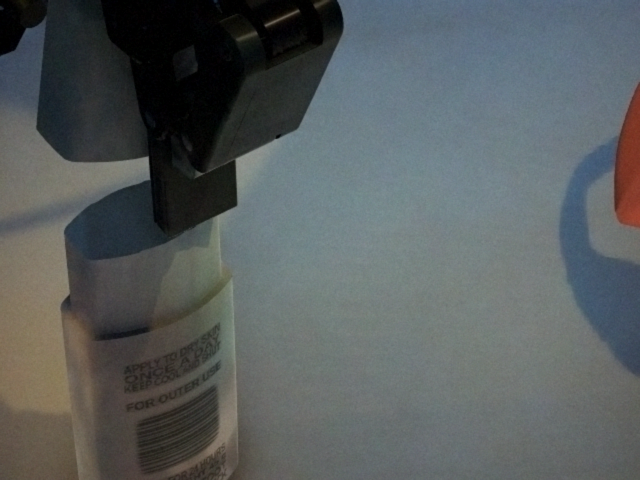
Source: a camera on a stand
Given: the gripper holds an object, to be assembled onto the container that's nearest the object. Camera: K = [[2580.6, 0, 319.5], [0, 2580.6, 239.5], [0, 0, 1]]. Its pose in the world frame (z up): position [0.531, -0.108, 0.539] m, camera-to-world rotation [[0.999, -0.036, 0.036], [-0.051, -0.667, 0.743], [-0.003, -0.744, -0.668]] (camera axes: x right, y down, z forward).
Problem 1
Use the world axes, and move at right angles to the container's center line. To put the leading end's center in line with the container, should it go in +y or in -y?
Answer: -y

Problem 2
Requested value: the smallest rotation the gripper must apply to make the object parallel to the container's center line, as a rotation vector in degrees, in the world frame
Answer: [3, -8, 0]

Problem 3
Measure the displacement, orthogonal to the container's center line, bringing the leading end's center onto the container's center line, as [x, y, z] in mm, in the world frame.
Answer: [2.4, -4.5, 0.0]

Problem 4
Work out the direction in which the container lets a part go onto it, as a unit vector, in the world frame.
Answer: [0.00, 0.00, -1.00]

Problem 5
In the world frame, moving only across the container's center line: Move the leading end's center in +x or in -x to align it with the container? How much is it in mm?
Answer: 2 mm +x

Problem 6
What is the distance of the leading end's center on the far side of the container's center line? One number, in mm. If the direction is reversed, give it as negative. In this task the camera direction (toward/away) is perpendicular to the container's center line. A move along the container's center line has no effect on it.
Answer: 5

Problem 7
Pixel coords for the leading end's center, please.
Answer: (127, 122)

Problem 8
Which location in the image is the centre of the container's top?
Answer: (142, 216)

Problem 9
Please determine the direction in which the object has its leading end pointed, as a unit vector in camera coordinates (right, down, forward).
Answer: [-0.14, 0.78, 0.61]

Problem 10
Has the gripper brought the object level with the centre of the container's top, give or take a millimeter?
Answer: No

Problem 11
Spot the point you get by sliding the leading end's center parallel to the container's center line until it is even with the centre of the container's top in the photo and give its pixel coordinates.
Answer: (132, 205)

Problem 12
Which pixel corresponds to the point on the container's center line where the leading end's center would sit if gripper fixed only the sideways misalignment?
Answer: (136, 133)
